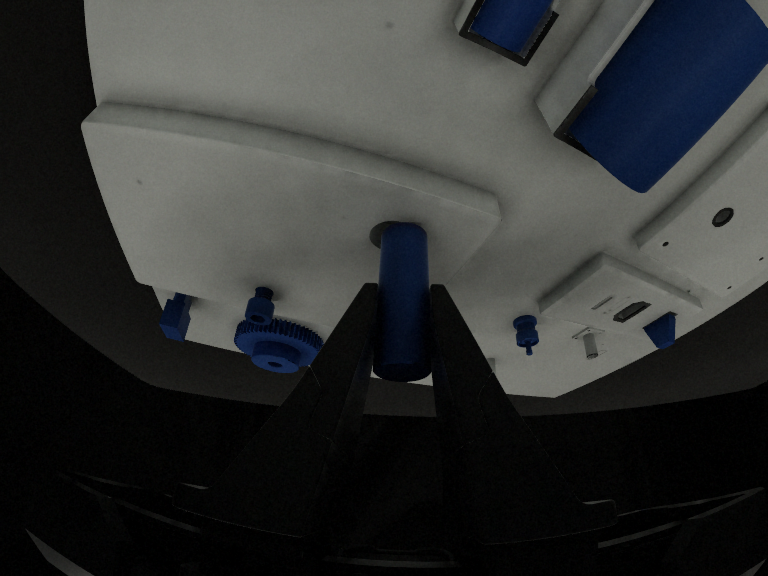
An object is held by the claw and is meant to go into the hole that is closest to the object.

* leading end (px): [404, 237]
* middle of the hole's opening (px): [393, 237]
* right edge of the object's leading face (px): [427, 237]
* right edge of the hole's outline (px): [416, 238]
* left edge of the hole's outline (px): [369, 236]
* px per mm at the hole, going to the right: 2.8
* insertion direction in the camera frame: [0.05, -0.84, 0.53]
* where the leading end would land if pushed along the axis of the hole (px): [404, 233]
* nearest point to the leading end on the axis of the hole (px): [392, 240]
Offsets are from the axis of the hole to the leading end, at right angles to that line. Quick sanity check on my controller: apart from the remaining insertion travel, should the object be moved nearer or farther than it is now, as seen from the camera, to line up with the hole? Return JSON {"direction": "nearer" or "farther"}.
{"direction": "farther"}
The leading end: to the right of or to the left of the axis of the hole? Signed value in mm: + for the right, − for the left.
4
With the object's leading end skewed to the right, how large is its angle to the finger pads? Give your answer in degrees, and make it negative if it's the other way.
-0.8
